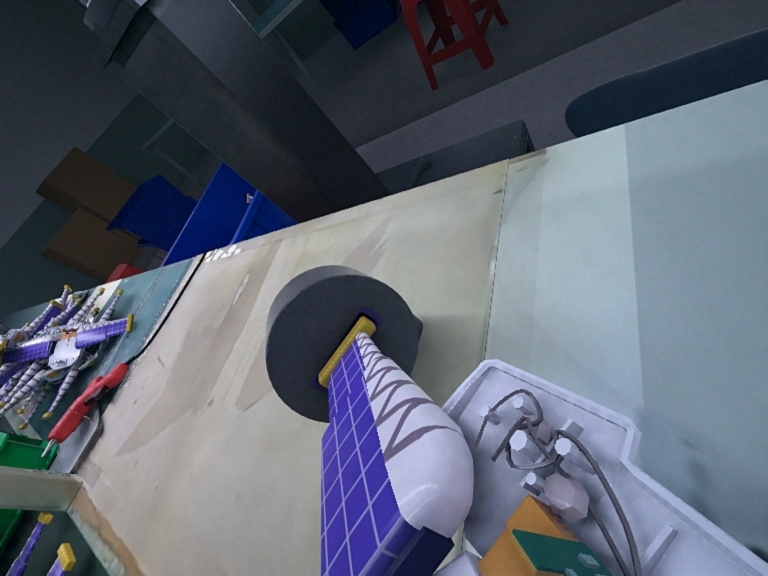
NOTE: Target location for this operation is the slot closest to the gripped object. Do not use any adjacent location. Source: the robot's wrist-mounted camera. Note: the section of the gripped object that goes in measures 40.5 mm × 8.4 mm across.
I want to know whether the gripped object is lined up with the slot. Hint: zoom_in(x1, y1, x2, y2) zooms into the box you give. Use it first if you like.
zoom_in(260, 150, 640, 530)
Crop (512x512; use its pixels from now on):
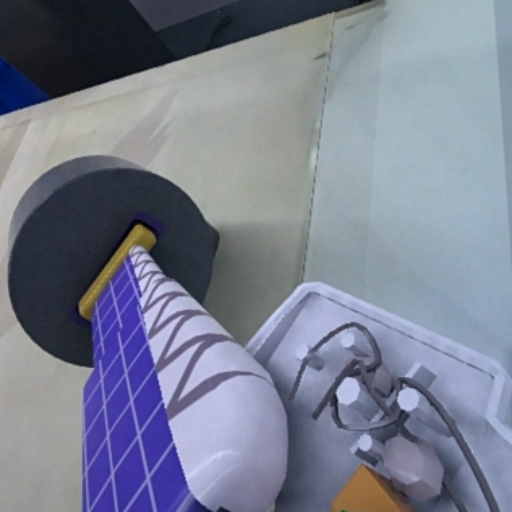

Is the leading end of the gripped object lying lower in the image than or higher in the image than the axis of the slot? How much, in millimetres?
higher, 3 mm

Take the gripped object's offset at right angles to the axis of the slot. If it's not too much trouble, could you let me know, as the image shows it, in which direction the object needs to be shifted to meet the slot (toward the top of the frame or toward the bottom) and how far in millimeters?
Toward the bottom of the frame, 3 mm

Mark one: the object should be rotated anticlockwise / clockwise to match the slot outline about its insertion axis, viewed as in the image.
anticlockwise

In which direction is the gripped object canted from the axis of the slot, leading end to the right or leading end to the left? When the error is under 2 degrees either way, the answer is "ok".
right

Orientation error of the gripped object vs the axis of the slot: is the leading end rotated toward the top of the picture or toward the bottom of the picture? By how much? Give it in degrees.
up, 1 degree

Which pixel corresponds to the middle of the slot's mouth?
(118, 271)

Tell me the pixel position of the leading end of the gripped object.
(115, 268)

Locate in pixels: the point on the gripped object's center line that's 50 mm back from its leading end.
(135, 328)

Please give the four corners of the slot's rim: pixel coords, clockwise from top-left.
(135, 216), (161, 232), (100, 326), (72, 311)

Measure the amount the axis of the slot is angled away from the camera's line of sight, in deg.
24 degrees

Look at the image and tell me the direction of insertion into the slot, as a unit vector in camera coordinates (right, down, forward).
[-0.32, -0.17, 0.93]

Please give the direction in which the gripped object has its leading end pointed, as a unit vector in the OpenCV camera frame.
[-0.22, -0.19, 0.96]

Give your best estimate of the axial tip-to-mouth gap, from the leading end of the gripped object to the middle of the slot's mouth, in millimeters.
4 mm

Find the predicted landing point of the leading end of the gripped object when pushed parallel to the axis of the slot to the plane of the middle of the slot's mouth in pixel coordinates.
(113, 264)
